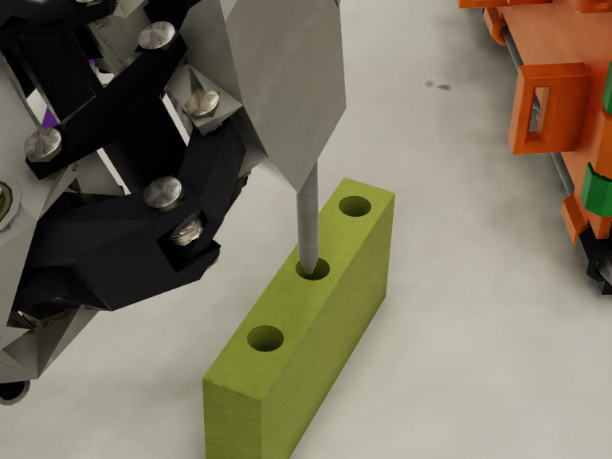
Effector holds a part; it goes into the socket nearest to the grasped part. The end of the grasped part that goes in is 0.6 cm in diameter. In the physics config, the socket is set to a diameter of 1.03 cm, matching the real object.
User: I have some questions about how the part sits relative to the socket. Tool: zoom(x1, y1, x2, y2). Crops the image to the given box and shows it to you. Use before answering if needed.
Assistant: zoom(230, 180, 400, 350)
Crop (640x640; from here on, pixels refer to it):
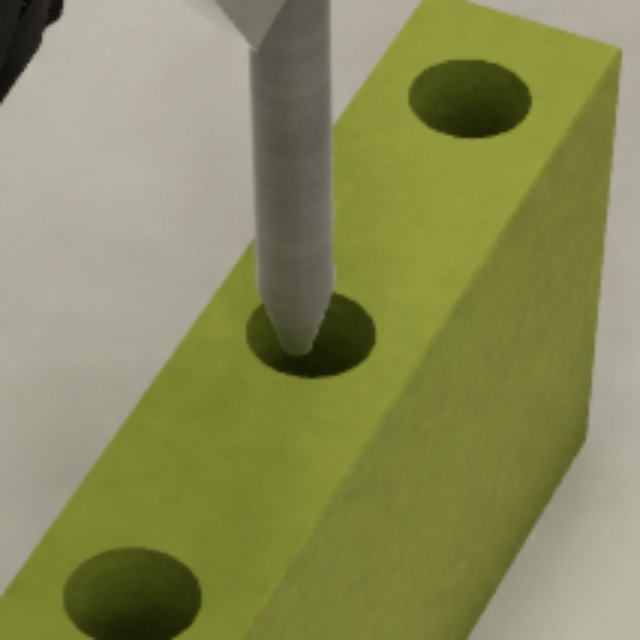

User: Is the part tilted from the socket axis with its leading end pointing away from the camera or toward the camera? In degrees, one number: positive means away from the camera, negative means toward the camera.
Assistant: 1

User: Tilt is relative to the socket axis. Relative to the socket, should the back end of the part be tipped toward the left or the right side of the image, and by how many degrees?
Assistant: Toward the right side, 2 degrees

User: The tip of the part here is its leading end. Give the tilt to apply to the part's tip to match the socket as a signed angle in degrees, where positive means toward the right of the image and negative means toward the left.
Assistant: -2°
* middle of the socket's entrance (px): (311, 333)

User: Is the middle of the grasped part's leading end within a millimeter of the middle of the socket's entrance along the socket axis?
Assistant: no

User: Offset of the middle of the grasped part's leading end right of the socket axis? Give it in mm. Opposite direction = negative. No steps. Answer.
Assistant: -1.0

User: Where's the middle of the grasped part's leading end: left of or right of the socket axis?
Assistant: left
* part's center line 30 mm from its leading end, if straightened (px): (308, 46)

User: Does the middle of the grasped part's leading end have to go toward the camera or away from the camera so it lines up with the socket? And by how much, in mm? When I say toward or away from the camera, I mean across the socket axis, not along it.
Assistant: away, 7.9 mm

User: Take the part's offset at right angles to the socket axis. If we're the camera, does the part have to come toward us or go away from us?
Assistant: away from us
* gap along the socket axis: 5.7 mm
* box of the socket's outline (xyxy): [246, 289, 376, 378]
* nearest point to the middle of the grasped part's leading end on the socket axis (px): (313, 279)
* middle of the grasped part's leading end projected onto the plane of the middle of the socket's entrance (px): (295, 402)
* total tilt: 3°
